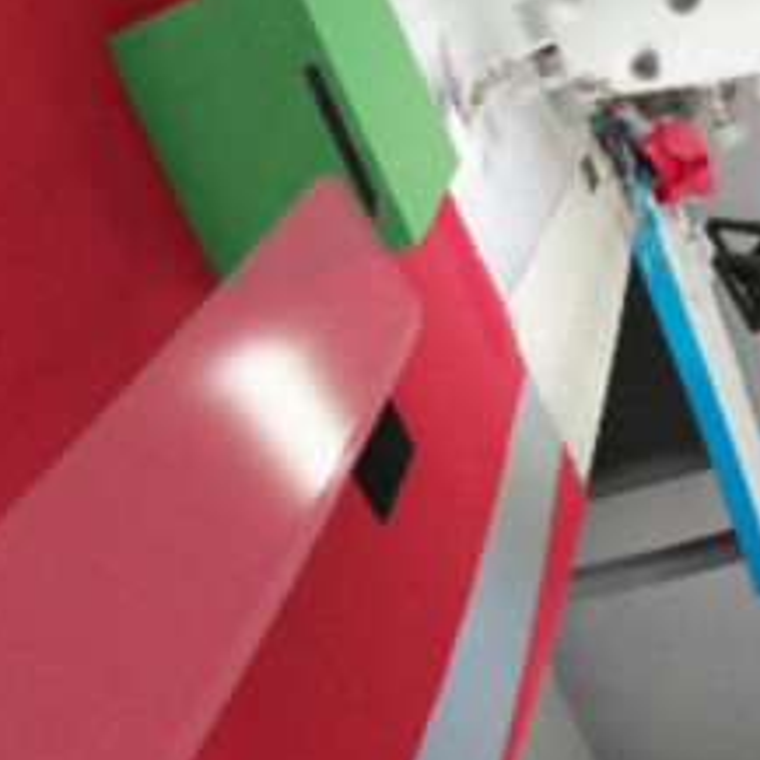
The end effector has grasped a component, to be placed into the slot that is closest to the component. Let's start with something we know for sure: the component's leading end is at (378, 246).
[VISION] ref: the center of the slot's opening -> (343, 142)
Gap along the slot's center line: 28.5 mm
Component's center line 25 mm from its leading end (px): (330, 322)
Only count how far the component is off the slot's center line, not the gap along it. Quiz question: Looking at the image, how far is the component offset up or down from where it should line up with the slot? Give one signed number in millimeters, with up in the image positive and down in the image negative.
-9.3 mm
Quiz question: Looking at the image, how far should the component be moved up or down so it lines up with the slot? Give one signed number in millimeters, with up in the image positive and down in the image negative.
+9.3 mm
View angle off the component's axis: 35°
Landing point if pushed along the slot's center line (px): (413, 190)
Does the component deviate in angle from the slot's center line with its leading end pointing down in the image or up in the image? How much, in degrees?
5° up
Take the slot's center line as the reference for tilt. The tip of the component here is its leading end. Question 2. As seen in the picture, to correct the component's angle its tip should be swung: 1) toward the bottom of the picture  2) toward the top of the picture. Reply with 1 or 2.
1
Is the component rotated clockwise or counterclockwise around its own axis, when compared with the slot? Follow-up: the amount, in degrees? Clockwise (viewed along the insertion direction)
6° counterclockwise
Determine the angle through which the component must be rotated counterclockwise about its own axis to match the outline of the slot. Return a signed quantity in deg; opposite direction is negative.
-6
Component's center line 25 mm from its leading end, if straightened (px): (335, 312)
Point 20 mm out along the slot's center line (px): (312, 174)
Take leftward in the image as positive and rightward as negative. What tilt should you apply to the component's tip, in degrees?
2°
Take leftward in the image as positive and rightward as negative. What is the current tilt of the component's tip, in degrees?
-2°
